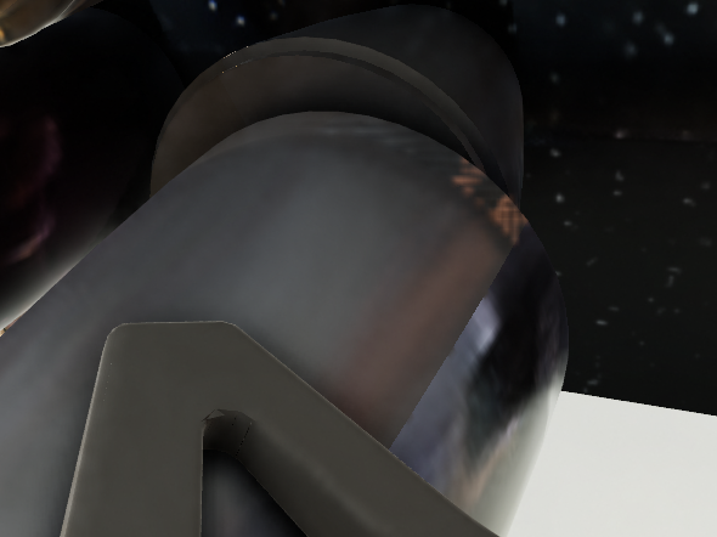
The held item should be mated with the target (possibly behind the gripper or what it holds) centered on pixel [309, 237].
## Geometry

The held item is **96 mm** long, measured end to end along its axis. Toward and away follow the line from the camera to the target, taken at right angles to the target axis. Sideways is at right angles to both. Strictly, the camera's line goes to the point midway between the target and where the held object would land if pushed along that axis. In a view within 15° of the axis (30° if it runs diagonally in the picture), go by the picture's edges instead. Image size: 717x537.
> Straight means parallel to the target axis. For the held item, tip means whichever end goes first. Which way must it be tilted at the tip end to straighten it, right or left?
left
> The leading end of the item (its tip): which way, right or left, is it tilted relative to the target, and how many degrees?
Right, 2°
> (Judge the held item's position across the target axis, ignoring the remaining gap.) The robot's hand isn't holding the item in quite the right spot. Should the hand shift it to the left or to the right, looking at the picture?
It should shift it to the left.
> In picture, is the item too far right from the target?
Yes
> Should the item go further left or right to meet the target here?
left
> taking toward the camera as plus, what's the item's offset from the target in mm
-4.5 mm
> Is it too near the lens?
No
